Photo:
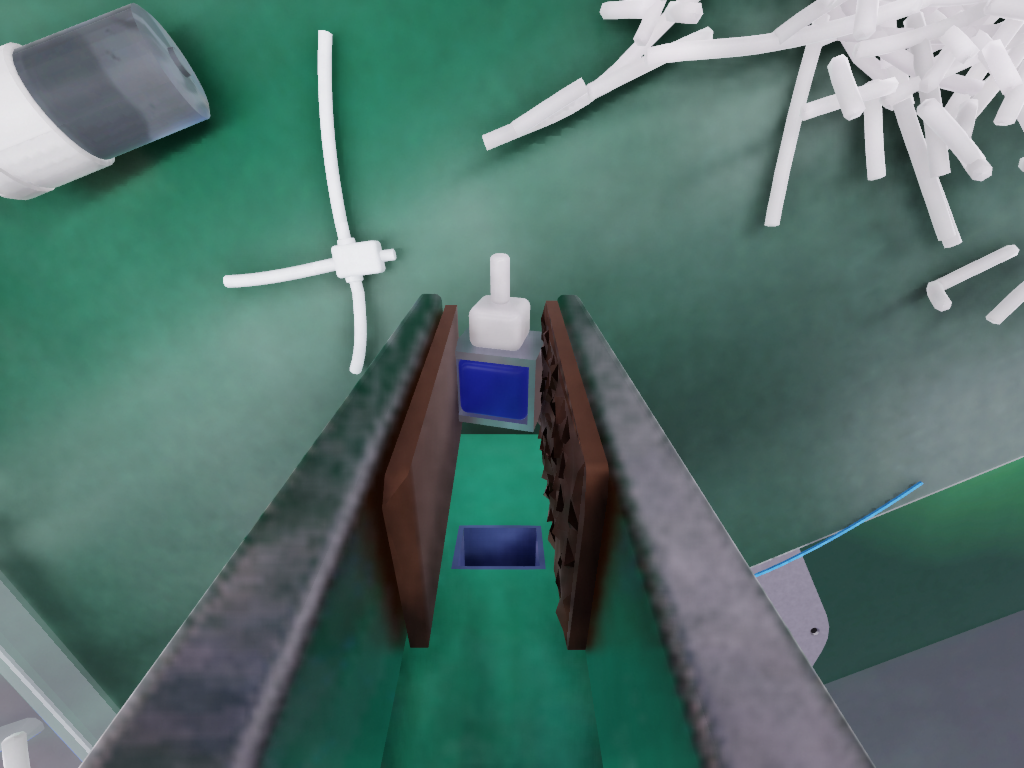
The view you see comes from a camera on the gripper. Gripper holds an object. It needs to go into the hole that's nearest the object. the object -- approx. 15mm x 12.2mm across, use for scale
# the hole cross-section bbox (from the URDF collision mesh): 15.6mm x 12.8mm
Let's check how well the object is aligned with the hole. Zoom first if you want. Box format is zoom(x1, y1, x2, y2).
zoom(310, 140, 800, 630)
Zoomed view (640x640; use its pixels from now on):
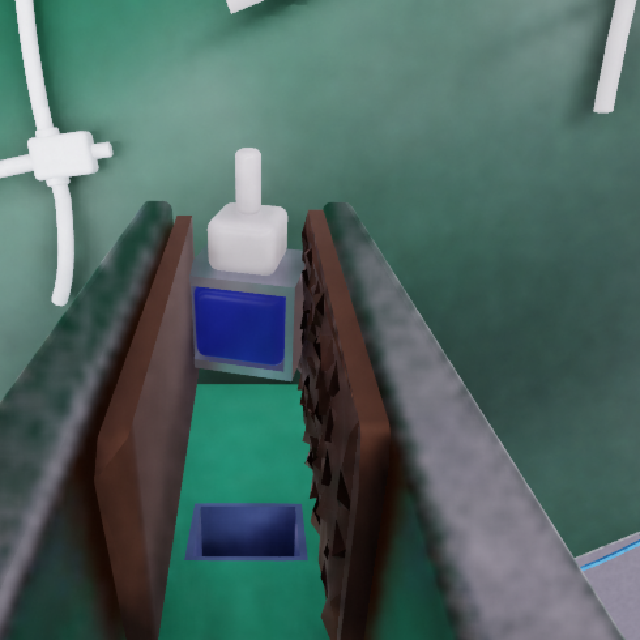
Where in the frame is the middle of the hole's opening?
x=247, y=529
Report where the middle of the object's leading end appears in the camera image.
x=249, y=351
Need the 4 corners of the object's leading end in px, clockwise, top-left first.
x=212, y=325, x=307, y=337, x=291, y=381, x=186, y=366
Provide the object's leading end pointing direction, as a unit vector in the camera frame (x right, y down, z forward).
[-0.01, 0.88, 0.48]
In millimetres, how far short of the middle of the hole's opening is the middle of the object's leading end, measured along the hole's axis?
28.7 mm
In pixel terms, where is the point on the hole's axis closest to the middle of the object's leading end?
x=246, y=355
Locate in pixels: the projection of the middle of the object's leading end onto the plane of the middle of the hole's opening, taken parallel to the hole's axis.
x=249, y=523
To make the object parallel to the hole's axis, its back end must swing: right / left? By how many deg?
0 degrees
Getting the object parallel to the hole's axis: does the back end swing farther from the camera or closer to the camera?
farther
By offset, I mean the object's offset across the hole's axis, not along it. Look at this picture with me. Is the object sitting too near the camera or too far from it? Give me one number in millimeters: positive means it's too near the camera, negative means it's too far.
-1.8 mm
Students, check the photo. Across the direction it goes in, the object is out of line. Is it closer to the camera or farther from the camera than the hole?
Farther
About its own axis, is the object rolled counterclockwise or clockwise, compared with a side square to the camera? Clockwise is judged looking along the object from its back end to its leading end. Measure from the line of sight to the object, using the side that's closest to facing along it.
clockwise
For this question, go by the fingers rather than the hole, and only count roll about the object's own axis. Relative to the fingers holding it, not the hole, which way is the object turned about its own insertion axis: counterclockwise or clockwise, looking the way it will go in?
Clockwise
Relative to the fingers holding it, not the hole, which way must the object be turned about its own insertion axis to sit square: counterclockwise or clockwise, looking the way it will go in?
Counterclockwise
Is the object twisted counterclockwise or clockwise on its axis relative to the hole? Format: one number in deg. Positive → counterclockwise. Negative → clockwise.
-14
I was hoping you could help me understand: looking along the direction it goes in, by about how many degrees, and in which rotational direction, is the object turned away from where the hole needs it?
14° clockwise
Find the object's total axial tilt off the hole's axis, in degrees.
13
